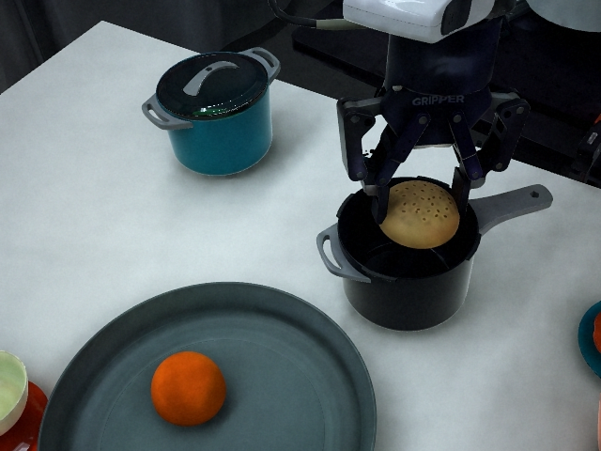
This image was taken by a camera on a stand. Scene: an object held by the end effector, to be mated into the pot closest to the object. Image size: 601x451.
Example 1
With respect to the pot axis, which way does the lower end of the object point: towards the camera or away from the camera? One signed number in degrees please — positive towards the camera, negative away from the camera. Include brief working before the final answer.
If it were straight, the object would be seen about 43° from end-on
It's seen about 45° from end-on
Its top leans 45 - 43 = 2° away from the camera, so its lower end points towards the camera
So: 2

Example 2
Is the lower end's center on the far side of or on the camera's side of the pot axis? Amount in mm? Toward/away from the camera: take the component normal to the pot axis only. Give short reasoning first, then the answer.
Lower end at [417, 218], pot at [407, 225]
Gap along the axis ≈ 4.0 mm
Pushed straight in, it lands at [417, 221]
Its miss has a component of 4.3 px away from the camera
Scale that way ≈ 0.91 px/mm
Offset = 4.3 / 0.91 = 4.7 mm
So: Far side, 4.7 mm

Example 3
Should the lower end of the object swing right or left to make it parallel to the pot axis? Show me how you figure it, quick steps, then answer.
Lower end at [417, 218]
20 mm back along its center line: [421, 200]
If it were straight, that would be at [418, 201]
The difference has a component of 2.5 px right
At about 1.28 px/mm, that's 2.5 / 1.28 = 2.0 mm
Its top leans asin(2.0 / 20) = 6° that way, so its lower end points left
So: Right

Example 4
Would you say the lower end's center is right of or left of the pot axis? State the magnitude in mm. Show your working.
Lower end at [417, 218], pot at [407, 225]
Gap along the axis ≈ 4.0 mm
Pushed straight in, it lands at [417, 221]
Its miss has a component of 9.7 px right
Scale that way ≈ 1.25 px/mm
Offset = 9.7 / 1.25 = 7.8 mm
So: Right, 7.8 mm
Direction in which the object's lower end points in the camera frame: [-0.03, 0.68, 0.73]
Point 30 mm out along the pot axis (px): [408, 199]
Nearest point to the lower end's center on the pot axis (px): [407, 222]
